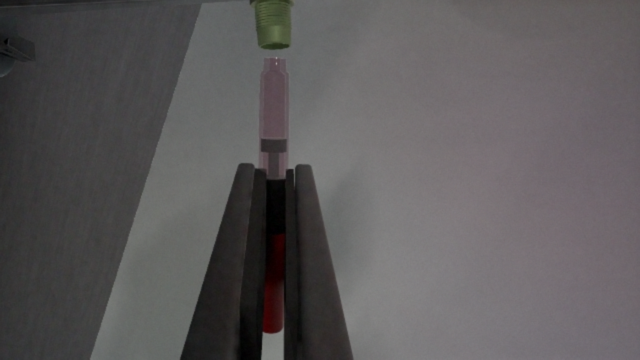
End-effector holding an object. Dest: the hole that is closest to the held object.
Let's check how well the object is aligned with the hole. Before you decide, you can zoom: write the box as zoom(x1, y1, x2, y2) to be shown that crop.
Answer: zoom(200, 10, 370, 180)
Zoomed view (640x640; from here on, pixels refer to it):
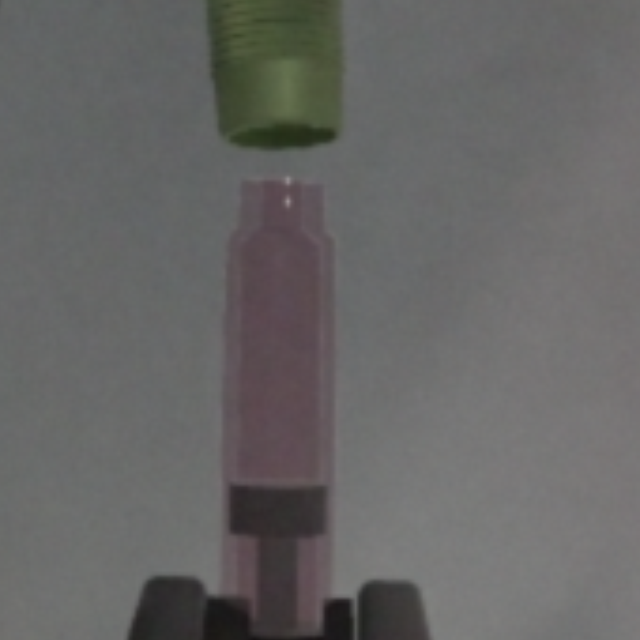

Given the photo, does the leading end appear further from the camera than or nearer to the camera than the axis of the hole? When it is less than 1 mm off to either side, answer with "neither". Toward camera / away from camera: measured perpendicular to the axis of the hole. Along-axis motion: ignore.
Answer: Nearer

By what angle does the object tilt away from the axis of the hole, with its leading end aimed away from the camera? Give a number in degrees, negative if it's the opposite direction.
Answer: -8.0

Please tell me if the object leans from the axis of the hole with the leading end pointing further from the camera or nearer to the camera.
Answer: Nearer

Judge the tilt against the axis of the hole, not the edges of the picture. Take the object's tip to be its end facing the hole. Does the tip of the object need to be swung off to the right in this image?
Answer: No.
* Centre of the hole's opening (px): (282, 137)
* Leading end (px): (282, 180)
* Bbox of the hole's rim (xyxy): [228, 125, 335, 149]
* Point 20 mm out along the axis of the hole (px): (300, 438)
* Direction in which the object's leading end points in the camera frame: [0.03, -0.98, -0.17]
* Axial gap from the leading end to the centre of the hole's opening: 3.4 mm
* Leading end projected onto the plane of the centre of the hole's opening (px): (279, 127)
